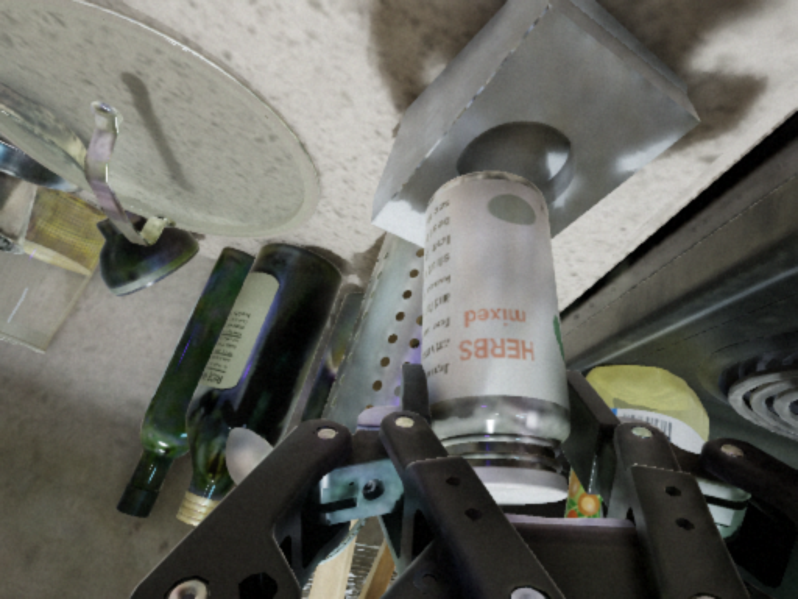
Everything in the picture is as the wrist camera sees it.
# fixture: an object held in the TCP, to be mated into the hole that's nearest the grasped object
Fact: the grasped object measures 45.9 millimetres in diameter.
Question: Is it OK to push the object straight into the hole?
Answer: Not yet. Tilt the object's tail end 2 degrees right and 9 degrees toward the camera, pivoting on its leading end. Move the object 12.7 mm right and 2.5 mm toward the camera. Then push it straight in.
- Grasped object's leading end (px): (484, 207)
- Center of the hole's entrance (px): (514, 173)
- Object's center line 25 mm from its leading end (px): (487, 261)
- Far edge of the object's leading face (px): (490, 238)
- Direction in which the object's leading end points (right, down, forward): [0.05, -0.88, 0.47]
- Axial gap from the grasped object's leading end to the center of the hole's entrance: 13.8 mm
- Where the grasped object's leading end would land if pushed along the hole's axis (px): (482, 183)
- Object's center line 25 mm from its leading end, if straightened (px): (488, 255)
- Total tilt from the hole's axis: 9 degrees
